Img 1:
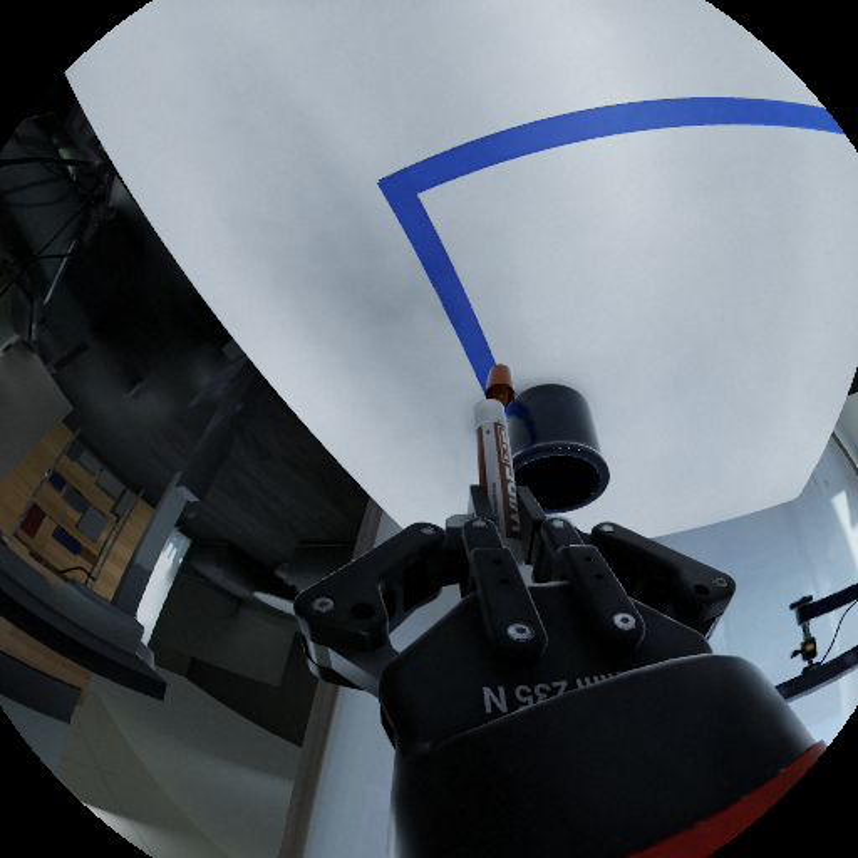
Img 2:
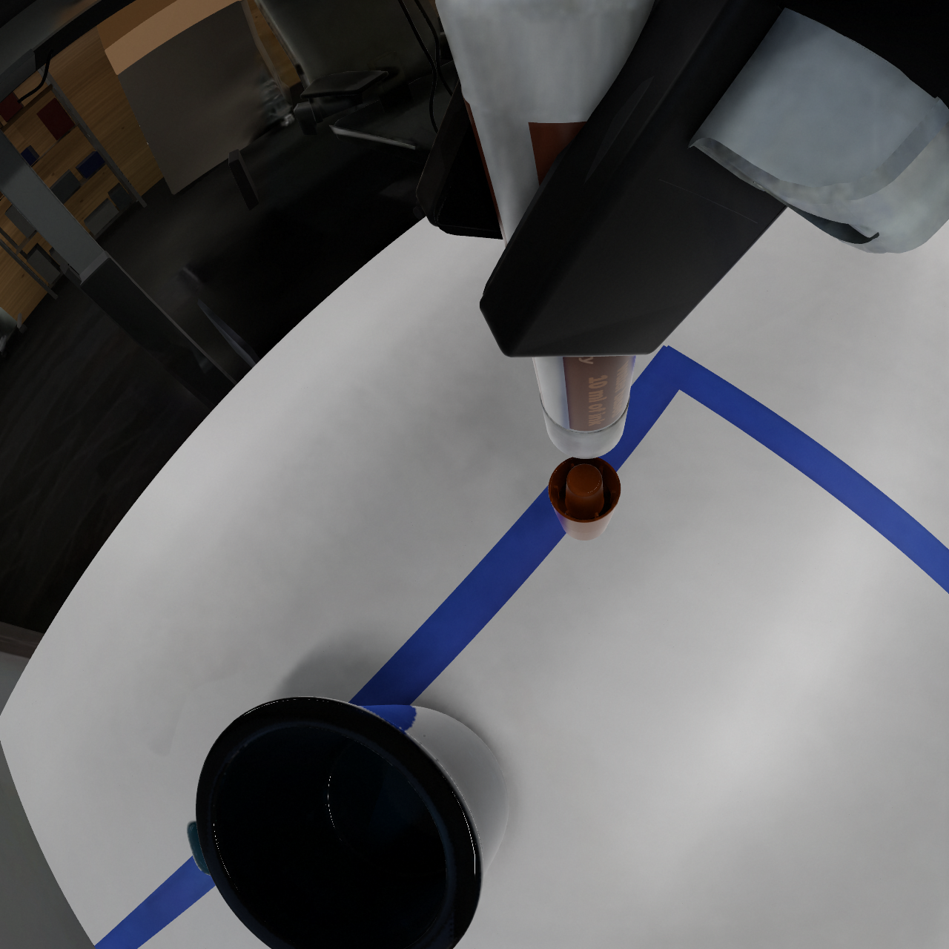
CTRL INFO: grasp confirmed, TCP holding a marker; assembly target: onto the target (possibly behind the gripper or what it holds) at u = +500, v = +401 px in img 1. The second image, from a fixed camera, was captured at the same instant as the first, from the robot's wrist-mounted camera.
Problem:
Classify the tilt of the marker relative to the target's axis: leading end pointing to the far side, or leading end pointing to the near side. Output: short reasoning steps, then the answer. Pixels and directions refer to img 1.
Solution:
Leading end at (488, 409)
50 mm back along its center line: (497, 485)
If it were straight, that would be at (483, 480)
The difference has a component of 4.8 px to the far side
At about 1.22 px/mm, that's 4.8 / 1.22 = 3.9 mm
Its back end leans asin(3.9 / 50) = 4° that way, so its leading end points to the near side
So: near side

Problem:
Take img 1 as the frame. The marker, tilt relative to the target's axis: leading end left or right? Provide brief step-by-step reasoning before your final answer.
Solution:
Leading end at (488, 409)
50 mm back along its center line: (497, 485)
If it were straight, that would be at (483, 480)
The difference has a component of 13.7 px right
At about 2.08 px/mm, that's 13.7 / 2.08 = 6.6 mm
Its back end leans asin(6.6 / 50) = 8° that way, so its leading end points left
So: left

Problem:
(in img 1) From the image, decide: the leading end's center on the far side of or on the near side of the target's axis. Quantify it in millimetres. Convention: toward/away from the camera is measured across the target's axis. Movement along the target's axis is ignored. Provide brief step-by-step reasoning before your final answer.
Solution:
Img 1: leading end at (488, 409), target at (500, 401)
Img 2: leading end at (585, 421), target at (584, 478)
Let g be the gap along the axis, d the offset away from img 1's camera, and s the offset to the right in img 1
s ≈ -6.7 mm
In img 1 it looks 5.0 mm out along the axis: 0.66 g + 0.75 d + 0.02 s = 5.0
In img 2 it looks 12.8 mm out along the axis: 0.4 g - 0.49 d - 0.77 s = 12.8
Solving: g = 13.2 mm, d = -4.8 mm
So: near side, 4.8 mm
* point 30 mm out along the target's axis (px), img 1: (499, 437)
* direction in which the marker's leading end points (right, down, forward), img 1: [0.02, -0.77, 0.64]
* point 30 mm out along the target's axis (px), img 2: (583, 414)
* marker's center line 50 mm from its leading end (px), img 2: (581, 283)
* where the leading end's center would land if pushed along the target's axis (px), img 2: (585, 448)
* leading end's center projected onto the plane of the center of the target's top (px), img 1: (489, 394)

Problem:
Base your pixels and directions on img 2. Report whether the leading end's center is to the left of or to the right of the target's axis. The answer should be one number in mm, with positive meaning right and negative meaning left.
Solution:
0.4

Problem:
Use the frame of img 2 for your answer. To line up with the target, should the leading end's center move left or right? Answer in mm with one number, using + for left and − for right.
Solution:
0.4

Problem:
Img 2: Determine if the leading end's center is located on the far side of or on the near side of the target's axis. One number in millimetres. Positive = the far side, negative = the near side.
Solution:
8.2

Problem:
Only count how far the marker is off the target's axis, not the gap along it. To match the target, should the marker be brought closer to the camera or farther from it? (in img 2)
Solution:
Closer
